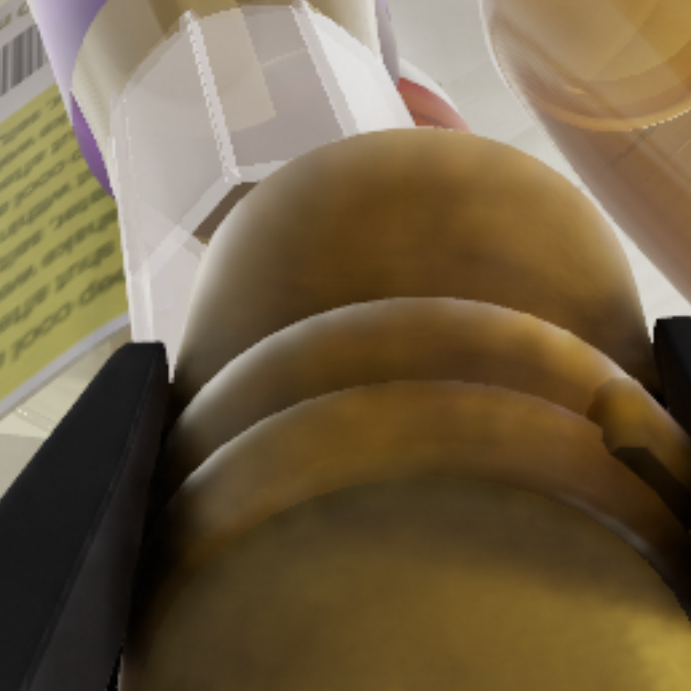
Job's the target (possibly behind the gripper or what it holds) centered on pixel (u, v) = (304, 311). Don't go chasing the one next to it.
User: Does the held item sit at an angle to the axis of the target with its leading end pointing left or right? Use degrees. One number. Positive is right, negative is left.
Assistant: 13
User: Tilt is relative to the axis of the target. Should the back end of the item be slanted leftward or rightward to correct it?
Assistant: It should be slanted rightward.
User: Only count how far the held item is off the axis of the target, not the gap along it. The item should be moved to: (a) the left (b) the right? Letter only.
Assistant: a
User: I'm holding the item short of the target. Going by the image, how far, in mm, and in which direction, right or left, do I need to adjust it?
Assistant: 7.5 mm, left
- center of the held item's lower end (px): [414, 325]
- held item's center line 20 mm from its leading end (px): [419, 533]
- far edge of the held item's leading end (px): [474, 510]
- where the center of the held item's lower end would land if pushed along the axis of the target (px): [391, 269]
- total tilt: 13°
